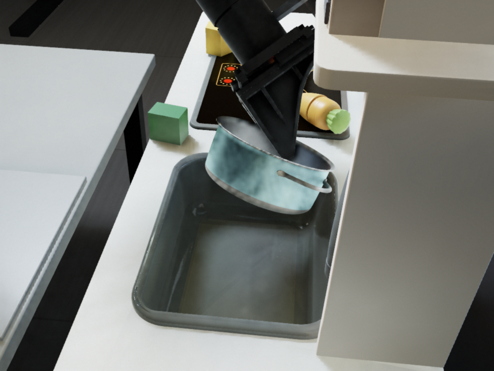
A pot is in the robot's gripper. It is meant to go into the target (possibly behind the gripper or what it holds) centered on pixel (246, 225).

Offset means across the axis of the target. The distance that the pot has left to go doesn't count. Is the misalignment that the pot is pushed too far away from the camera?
Yes
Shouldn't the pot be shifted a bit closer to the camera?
Yes
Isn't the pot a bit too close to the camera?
No
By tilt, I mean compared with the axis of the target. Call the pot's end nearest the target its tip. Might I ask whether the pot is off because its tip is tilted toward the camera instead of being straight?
Yes
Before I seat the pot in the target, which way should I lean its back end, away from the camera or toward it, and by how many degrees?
Toward the camera, by 22 degrees.
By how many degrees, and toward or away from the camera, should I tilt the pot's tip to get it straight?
22 degrees, away from the camera.
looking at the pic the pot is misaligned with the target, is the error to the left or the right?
to the right
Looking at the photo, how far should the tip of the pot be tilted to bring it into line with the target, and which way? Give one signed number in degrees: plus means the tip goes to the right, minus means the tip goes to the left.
20°
